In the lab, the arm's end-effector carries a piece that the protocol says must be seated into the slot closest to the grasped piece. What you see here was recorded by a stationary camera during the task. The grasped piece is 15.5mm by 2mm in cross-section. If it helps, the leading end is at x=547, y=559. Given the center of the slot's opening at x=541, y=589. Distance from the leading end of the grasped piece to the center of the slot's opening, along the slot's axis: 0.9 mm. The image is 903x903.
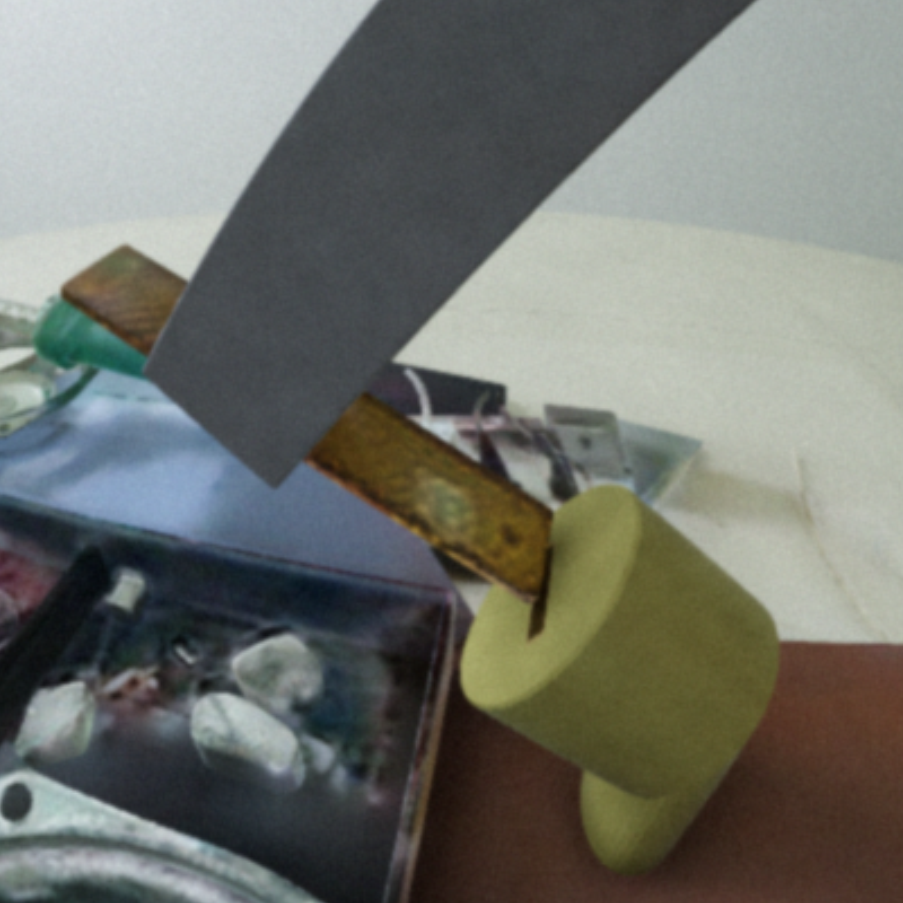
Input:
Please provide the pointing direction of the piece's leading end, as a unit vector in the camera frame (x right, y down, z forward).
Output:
[0.84, 0.53, 0.08]

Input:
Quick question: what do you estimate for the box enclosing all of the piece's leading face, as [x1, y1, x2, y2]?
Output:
[530, 516, 562, 607]

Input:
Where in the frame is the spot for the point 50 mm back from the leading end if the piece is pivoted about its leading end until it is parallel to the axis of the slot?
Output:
x=228, y=324

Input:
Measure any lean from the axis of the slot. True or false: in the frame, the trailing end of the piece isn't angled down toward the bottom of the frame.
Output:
False

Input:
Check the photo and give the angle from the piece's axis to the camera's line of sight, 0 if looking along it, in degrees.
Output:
72°

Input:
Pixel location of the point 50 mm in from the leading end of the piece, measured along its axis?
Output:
x=219, y=352

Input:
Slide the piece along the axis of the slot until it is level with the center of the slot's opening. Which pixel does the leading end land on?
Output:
x=552, y=563

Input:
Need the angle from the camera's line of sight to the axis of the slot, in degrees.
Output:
66°

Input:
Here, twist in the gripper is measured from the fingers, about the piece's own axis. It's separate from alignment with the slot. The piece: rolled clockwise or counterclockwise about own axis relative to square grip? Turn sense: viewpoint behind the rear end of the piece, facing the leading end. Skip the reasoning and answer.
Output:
clockwise

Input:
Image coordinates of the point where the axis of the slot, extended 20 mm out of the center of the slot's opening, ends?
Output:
x=415, y=499

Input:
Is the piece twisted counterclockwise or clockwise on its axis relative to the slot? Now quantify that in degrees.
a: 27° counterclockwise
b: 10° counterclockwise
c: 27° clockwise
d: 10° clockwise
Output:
d

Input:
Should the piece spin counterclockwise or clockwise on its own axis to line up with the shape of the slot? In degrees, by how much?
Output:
counterclockwise, 10°

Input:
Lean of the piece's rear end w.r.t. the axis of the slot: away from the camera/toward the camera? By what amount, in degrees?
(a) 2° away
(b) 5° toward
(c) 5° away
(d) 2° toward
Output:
c

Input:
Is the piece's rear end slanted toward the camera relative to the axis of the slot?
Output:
no
